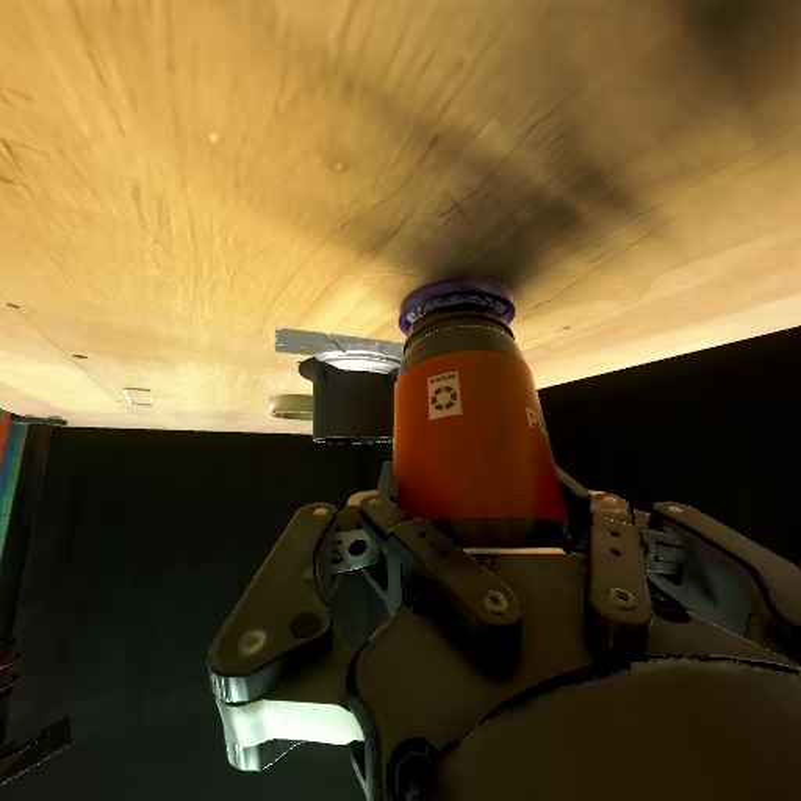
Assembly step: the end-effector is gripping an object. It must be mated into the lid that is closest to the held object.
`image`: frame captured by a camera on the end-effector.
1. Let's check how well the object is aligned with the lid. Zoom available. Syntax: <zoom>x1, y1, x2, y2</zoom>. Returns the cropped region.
<zoom>320, 250, 650, 580</zoom>
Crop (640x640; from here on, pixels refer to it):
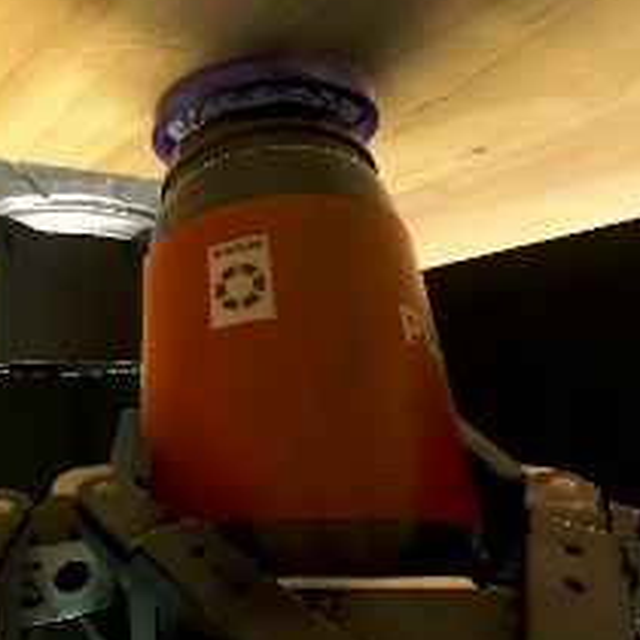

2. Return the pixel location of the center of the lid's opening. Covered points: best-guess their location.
(261, 139)

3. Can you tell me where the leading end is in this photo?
(263, 172)

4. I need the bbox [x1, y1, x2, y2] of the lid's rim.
[163, 88, 365, 176]

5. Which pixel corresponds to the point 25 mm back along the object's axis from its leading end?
(271, 241)

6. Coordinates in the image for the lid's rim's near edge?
(258, 88)

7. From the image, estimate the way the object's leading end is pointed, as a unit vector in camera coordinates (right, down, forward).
[0.00, -0.88, 0.48]

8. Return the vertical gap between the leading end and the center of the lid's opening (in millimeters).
10.0

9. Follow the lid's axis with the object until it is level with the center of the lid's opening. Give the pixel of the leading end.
(262, 141)

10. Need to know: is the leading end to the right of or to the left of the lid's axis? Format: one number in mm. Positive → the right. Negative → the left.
0.1

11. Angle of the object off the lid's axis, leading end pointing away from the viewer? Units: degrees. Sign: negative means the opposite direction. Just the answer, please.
16.9

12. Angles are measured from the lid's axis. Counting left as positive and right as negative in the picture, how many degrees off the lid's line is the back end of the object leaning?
-1.9°

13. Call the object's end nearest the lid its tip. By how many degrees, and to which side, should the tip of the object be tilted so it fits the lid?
1.9° to the right
